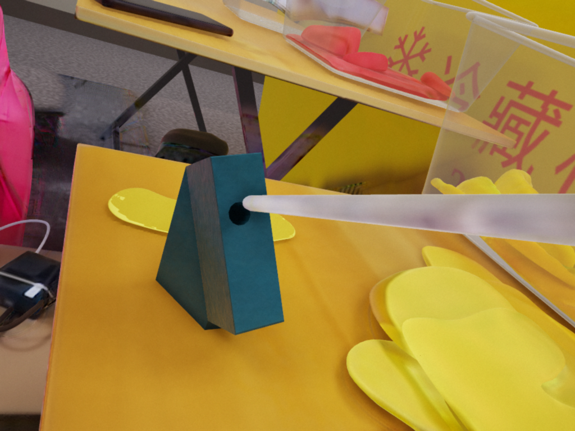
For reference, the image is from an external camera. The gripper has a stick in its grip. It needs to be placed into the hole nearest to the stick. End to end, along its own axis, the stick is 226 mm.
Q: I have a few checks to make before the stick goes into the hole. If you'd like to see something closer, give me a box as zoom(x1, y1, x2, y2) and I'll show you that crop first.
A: zoom(210, 160, 310, 260)
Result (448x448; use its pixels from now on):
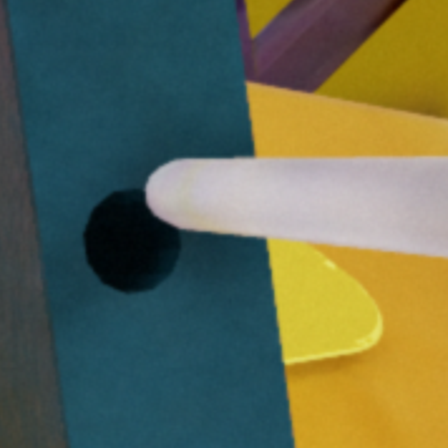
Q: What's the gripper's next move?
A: Tilt the stick's rear end 4° toward the top of the picture, pivoting on its leading end. Move the stick 3.3 mm toward the bottom of the picture and 2.6 mm toward the viewer. Then push it straight in.
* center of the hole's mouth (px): [132, 241]
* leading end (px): [164, 192]
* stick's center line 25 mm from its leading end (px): [339, 201]
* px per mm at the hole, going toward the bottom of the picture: 14.0
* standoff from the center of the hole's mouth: 0.5 mm
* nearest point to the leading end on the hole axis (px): [135, 240]
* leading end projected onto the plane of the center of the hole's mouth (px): [162, 192]
